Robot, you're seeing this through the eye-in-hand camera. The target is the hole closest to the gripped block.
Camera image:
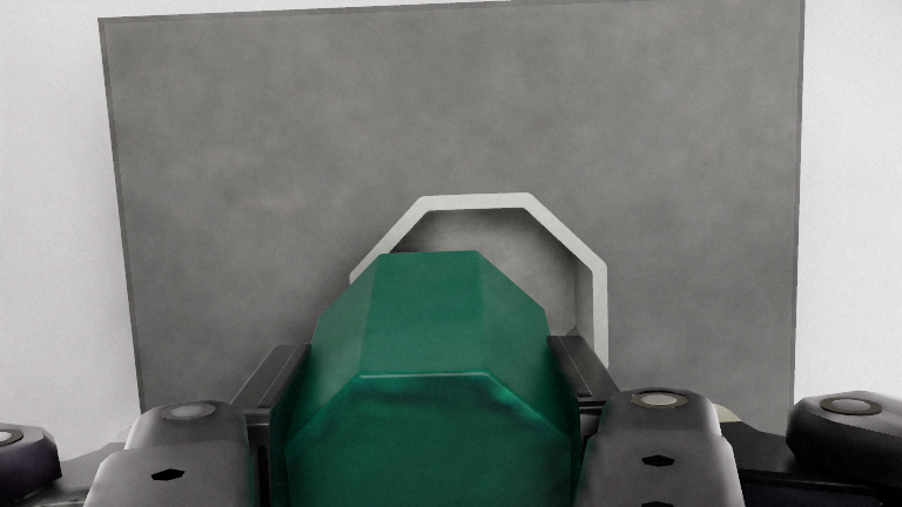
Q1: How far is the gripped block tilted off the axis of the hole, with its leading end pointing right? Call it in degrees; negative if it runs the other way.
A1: 1
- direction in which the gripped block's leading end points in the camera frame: [0.00, -0.38, 0.93]
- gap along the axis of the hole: 5.0 mm
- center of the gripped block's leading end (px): [433, 354]
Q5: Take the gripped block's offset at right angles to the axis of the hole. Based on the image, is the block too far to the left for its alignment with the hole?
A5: Yes
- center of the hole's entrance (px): [479, 322]
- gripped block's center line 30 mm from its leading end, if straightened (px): [431, 420]
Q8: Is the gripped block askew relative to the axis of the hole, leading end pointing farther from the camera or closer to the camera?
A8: closer
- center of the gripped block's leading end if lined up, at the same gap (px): [480, 330]
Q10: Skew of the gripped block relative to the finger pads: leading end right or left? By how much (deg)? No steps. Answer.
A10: right, 1°
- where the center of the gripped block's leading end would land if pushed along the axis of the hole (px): [433, 346]
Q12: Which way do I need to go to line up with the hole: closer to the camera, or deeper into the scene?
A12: Closer to the camera.
